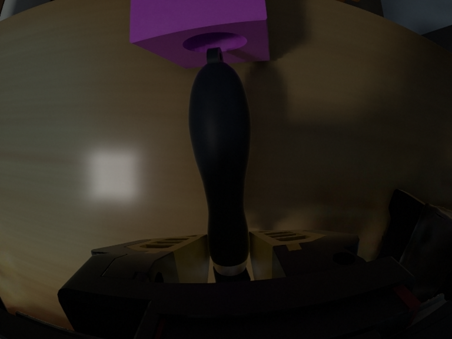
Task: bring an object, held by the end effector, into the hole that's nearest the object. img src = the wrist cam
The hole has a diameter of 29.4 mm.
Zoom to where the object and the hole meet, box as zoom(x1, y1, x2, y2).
zoom(90, 0, 370, 280)
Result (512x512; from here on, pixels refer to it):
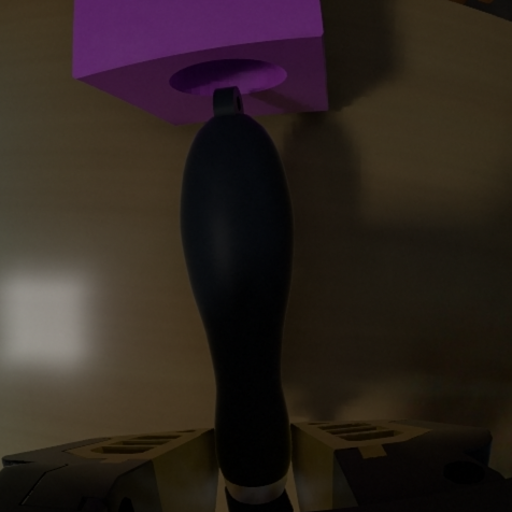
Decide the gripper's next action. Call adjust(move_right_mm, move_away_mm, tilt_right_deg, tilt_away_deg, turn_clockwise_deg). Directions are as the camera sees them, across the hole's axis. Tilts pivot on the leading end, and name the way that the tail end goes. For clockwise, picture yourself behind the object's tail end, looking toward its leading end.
adjust(0.2, 0.3, 0, -1, 0)
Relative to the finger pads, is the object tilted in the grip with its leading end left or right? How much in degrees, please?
0°
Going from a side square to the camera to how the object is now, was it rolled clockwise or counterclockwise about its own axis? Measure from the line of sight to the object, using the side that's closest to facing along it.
counterclockwise
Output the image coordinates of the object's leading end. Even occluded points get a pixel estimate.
(227, 87)
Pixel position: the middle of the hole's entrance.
(227, 79)
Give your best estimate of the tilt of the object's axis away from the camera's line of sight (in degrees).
73
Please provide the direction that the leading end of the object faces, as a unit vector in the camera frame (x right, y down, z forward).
[-0.07, -0.97, -0.23]
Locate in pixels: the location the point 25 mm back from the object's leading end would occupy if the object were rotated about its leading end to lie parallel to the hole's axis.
(233, 184)
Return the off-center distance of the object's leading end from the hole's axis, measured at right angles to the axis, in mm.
0.4
